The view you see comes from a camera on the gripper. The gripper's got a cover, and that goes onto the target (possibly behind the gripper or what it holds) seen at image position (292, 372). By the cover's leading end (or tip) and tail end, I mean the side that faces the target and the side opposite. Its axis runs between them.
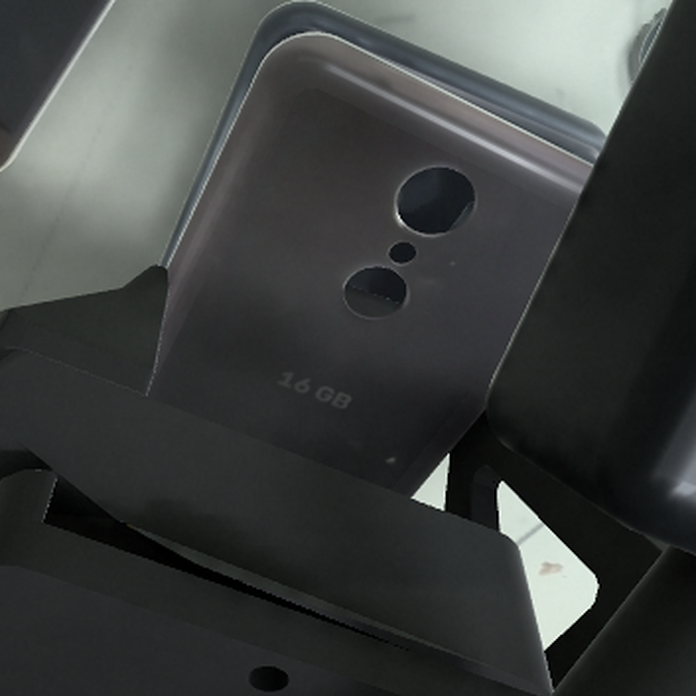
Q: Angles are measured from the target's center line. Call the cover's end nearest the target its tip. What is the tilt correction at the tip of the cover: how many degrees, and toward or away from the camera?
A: 4° toward the camera

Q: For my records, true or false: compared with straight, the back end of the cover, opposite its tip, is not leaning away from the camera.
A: True

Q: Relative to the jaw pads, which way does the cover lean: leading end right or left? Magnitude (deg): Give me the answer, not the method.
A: 0 deg

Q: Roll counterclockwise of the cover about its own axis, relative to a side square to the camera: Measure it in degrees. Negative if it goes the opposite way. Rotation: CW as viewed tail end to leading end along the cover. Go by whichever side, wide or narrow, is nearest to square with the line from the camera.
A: -23

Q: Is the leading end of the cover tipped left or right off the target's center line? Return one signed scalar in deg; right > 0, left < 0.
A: 3

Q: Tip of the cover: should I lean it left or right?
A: Left.

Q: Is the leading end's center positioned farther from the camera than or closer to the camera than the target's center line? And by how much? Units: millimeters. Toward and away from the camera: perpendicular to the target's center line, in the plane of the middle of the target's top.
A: 0 mm

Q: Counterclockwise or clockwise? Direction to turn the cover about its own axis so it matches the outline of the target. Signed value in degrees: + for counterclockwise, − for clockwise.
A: 2

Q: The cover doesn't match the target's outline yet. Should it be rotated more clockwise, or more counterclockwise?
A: It should be rotated more counterclockwise.
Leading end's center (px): x=289, y=402
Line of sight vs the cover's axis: 40 deg
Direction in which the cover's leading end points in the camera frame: [0.10, -0.64, 0.76]
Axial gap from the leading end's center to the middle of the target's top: 9 mm
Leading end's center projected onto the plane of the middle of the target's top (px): x=288, y=373
